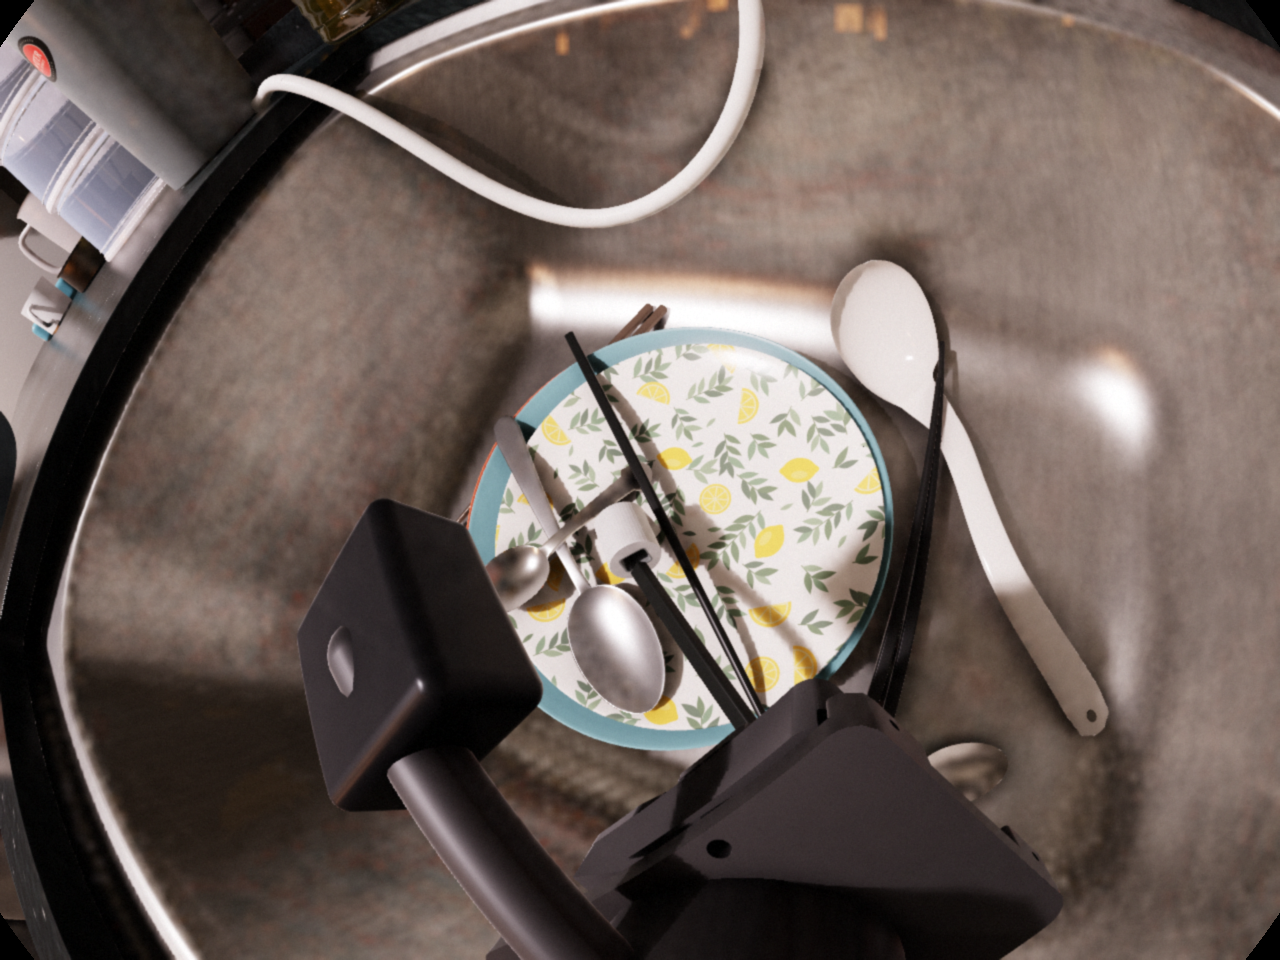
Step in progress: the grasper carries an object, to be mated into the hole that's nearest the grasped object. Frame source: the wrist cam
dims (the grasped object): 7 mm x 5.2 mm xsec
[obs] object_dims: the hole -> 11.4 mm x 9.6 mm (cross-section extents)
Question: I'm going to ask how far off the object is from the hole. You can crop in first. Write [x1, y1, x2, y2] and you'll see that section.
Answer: [590, 530, 690, 630]
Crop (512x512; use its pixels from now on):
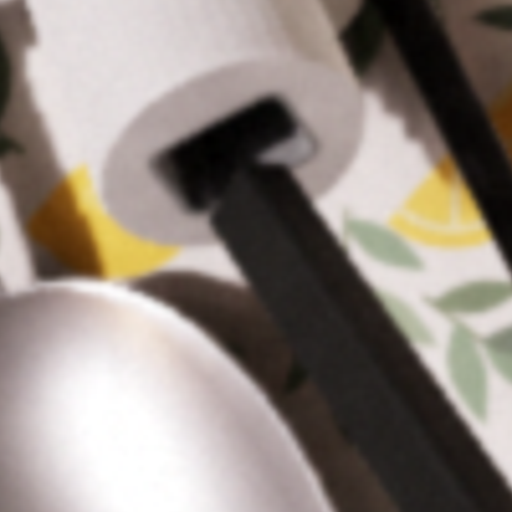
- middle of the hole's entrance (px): (234, 155)
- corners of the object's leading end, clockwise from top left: (236, 157), (287, 158), (252, 222), (201, 222)
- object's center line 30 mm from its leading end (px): (424, 454)
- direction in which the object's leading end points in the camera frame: [-0.45, -0.55, 0.70]
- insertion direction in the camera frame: [-0.31, -0.63, 0.71]
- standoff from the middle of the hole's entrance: 3 mm
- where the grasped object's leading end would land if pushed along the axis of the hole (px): (232, 162)
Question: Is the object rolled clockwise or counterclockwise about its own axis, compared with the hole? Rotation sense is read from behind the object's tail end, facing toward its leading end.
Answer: counterclockwise
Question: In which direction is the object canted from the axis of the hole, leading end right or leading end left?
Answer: left
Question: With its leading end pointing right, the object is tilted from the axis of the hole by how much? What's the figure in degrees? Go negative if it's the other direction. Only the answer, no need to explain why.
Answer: -8.9
